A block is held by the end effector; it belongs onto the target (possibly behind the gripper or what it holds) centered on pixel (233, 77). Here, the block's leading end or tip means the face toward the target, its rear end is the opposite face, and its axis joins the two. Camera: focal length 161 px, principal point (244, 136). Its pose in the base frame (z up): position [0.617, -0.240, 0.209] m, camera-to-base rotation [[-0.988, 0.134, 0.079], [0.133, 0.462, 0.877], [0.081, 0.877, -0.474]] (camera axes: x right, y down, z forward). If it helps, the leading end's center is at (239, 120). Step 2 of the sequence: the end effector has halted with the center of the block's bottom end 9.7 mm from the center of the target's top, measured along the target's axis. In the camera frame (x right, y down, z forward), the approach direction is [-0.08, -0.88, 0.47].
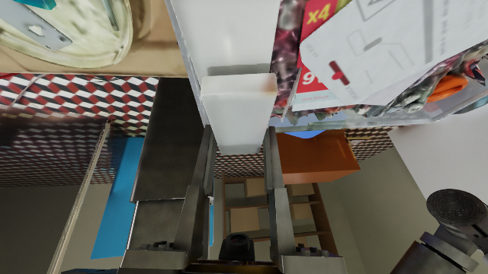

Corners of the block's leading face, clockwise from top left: (200, 76), (276, 72), (259, 142), (221, 145)
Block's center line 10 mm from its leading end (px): (240, 133)
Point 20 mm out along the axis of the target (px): (235, 104)
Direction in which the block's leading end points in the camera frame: [-0.07, -0.91, 0.42]
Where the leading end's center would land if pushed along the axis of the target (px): (239, 109)

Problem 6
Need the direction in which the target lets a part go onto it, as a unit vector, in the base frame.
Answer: [0.00, 0.00, -1.00]

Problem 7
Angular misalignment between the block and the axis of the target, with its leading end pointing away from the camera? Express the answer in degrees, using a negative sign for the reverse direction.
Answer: -4

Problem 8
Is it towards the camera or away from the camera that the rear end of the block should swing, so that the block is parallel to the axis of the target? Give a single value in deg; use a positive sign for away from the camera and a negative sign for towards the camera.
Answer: -4

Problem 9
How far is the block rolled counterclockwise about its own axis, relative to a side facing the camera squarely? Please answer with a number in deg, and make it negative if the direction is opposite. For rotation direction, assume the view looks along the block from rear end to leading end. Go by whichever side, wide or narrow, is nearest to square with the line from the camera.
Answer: -2

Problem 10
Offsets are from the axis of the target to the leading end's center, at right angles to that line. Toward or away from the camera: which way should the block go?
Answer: Toward the camera

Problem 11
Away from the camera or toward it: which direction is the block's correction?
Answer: Toward the camera.

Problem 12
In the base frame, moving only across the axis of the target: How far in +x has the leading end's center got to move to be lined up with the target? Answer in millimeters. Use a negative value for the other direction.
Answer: -1.7

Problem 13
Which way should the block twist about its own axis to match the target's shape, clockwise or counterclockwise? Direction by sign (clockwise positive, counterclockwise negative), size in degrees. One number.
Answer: -1

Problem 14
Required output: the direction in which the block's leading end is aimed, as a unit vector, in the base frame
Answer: [-0.02, -0.06, -1.00]

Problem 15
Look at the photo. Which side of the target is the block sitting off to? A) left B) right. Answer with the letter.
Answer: B

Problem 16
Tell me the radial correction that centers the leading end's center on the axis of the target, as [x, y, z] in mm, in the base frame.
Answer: [-1.7, -30.1, 0.0]
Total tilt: 4 degrees
